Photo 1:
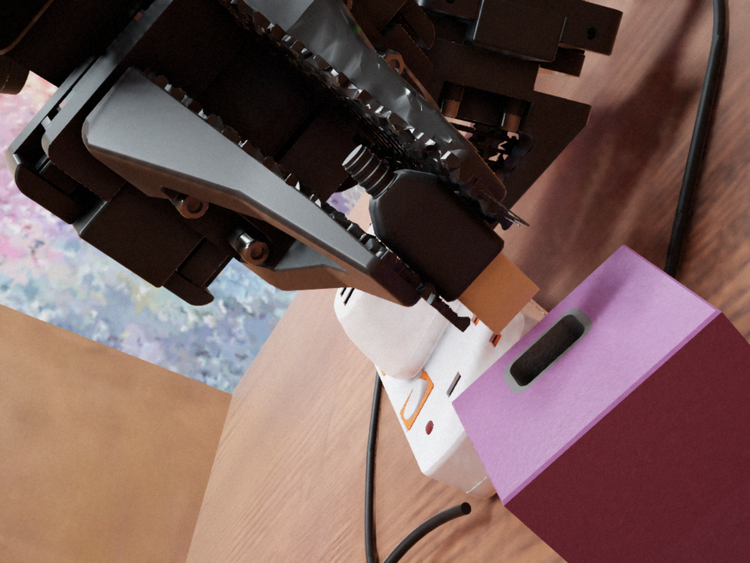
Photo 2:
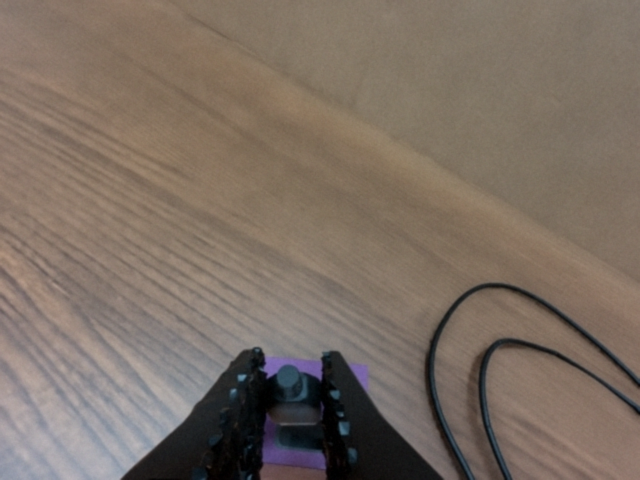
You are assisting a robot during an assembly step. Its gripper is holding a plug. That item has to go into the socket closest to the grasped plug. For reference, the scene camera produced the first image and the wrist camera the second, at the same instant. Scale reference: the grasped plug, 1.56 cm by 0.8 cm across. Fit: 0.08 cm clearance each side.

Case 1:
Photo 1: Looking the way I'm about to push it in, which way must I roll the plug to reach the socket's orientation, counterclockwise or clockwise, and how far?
Clockwise, 7°.
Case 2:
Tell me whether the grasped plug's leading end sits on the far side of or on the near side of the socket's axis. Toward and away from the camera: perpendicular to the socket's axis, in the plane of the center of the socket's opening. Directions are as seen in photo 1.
Near side
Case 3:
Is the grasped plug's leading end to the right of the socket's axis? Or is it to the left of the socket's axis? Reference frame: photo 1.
Right
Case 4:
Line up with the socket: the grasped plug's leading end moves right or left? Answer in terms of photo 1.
Left
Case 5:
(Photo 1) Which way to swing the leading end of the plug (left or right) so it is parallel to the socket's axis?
Left
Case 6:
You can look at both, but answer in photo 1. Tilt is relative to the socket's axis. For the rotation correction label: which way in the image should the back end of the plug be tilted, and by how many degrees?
Right, 2°
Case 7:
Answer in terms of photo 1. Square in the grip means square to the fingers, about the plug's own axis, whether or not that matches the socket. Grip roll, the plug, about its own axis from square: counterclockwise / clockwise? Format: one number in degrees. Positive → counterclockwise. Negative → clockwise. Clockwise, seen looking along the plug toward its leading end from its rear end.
-2
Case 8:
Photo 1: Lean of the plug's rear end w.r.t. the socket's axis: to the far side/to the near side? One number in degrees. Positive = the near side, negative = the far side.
-5
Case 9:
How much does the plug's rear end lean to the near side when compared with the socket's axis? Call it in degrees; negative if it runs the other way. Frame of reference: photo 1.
-5
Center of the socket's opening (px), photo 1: [546, 349]
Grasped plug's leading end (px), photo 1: [514, 309]
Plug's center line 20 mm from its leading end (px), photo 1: [442, 240]
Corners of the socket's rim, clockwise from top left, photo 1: [507, 368], [569, 311], [588, 329], [521, 390]
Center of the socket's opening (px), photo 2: [303, 432]
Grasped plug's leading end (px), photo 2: [298, 417]
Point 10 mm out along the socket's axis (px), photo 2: [301, 424]
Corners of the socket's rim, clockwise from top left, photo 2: [282, 415], [328, 420], [326, 450], [277, 445]
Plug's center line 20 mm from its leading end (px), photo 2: [294, 401]
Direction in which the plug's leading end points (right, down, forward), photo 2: [0.01, 0.65, 0.76]
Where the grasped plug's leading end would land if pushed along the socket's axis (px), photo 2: [301, 428]
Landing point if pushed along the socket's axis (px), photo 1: [553, 348]
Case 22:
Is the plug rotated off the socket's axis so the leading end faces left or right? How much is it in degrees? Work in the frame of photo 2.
0°
